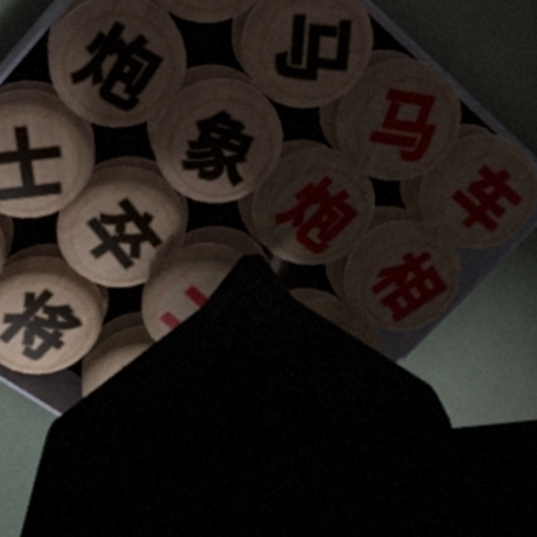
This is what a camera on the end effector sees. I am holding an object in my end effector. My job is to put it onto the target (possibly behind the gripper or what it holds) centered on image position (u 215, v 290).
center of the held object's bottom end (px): (205, 292)
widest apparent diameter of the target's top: 111 px
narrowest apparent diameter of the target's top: 94 px
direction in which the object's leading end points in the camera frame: [-0.05, -0.30, 0.95]
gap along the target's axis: 8.2 mm
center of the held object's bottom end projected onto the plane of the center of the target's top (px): (200, 272)
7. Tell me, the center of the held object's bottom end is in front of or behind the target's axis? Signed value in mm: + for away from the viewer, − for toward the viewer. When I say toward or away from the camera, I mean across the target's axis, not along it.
-5.6
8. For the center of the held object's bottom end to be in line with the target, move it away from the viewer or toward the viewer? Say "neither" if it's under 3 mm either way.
away
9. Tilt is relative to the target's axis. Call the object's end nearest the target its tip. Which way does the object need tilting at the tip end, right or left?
Left
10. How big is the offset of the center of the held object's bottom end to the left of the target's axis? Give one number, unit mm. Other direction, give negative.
2.4
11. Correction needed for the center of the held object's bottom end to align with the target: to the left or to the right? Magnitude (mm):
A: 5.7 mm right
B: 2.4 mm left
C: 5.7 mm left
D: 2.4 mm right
D
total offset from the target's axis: 6.1 mm
